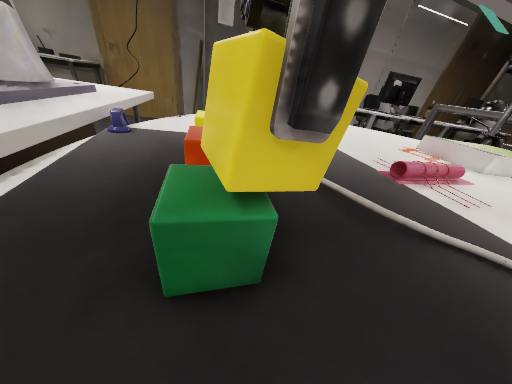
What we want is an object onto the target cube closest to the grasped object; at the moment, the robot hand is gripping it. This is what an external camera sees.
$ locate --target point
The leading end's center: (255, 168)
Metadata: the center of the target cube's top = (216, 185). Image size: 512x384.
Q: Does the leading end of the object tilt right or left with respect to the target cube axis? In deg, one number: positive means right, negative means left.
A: -6
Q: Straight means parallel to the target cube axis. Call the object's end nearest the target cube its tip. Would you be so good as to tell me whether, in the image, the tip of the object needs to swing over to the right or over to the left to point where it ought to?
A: It needs to swing 6° over to the right.
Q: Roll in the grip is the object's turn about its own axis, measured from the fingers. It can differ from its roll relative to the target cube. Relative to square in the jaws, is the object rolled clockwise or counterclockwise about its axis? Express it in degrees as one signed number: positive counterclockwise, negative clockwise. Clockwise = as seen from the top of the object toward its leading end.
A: +12
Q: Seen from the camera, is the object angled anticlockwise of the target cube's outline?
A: Yes
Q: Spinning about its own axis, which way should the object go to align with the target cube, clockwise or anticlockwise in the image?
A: It should go clockwise.
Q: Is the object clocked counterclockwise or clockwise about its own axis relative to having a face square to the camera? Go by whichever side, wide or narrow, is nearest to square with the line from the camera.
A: counterclockwise
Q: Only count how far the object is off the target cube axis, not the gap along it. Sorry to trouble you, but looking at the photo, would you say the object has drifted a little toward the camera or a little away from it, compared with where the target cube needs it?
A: away
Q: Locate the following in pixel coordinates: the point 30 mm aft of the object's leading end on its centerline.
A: (271, 110)
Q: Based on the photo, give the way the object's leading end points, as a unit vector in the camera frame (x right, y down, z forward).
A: [-0.26, 0.85, 0.47]
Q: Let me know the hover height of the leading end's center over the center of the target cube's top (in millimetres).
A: 6.1 mm
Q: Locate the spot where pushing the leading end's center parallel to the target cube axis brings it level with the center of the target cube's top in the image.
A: (253, 178)
